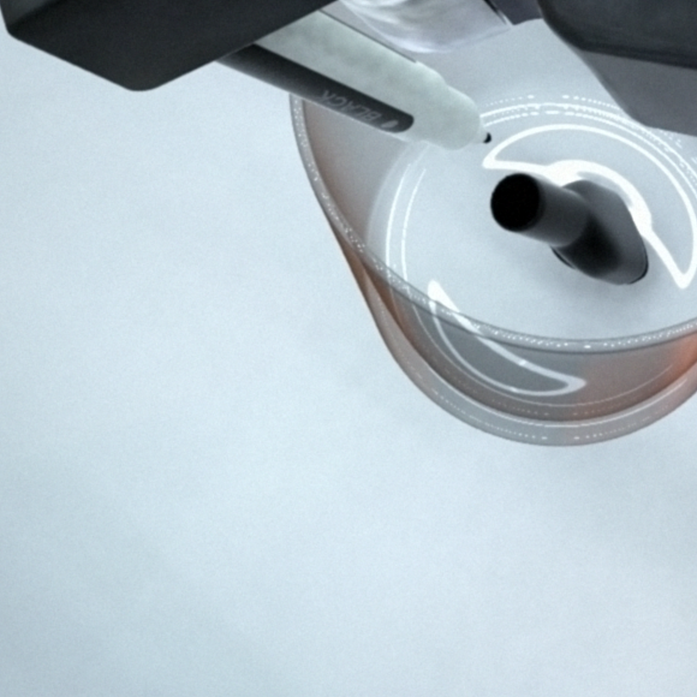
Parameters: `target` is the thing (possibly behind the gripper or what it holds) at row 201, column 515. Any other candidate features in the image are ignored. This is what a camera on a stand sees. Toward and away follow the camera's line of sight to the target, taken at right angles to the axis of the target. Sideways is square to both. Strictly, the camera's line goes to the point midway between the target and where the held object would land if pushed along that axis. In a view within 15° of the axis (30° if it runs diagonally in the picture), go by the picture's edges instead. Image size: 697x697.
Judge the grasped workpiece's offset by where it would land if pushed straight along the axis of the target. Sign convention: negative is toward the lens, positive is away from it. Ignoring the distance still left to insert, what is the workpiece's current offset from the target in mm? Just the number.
-1.5

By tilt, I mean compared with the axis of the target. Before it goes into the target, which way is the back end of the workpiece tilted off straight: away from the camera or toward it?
The back end is tilted 4° toward the camera.

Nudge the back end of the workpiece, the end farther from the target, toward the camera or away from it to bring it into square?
Away from it

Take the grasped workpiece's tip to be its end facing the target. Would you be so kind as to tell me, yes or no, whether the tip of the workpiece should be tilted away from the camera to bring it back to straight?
No

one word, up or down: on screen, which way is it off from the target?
up

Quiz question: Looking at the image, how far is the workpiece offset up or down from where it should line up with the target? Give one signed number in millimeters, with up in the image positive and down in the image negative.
+7.8 mm

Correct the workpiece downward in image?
Yes
